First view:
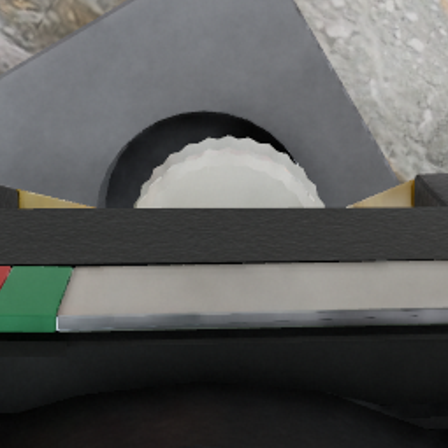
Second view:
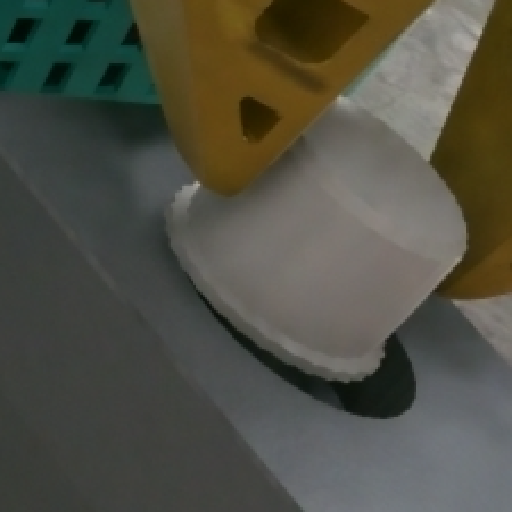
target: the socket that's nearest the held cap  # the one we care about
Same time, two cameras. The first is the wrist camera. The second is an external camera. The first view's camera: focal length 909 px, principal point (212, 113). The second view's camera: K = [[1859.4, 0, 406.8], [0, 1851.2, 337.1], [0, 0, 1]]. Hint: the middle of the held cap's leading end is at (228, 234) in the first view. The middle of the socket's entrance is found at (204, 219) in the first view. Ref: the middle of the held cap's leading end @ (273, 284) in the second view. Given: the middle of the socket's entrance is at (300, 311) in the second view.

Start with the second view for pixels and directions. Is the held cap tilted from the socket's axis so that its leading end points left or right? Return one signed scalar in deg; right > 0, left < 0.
-1.4

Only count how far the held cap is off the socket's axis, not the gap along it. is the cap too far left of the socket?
yes

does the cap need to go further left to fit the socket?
no
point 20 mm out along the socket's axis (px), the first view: (200, 241)
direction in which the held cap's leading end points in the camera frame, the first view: [0.03, -0.02, 1.00]
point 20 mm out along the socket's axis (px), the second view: (397, 195)
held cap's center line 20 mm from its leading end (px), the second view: (373, 169)
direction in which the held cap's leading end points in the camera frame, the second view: [-0.63, 0.68, 0.39]
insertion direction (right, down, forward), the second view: [-0.61, 0.70, 0.38]
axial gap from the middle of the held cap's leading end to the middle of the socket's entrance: 0.9 mm
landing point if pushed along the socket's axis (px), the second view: (269, 289)
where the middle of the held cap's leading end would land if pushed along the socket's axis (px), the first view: (228, 233)

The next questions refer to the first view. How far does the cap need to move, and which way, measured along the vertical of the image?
2.3 mm toward the top

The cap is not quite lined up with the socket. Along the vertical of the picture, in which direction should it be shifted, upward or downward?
Upward

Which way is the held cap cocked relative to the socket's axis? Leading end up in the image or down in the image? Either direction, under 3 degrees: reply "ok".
ok
